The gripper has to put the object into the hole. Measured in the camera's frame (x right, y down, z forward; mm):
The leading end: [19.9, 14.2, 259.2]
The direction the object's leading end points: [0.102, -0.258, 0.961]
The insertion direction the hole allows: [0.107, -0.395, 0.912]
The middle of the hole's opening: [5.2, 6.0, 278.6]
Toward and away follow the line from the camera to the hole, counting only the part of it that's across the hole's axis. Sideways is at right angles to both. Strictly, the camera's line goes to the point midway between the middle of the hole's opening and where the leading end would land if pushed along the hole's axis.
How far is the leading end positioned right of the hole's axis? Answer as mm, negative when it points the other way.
+17

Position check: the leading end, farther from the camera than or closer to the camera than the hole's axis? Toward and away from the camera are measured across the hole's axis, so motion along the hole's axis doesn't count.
Closer

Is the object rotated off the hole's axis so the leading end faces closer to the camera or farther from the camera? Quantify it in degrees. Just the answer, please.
Farther, 8°
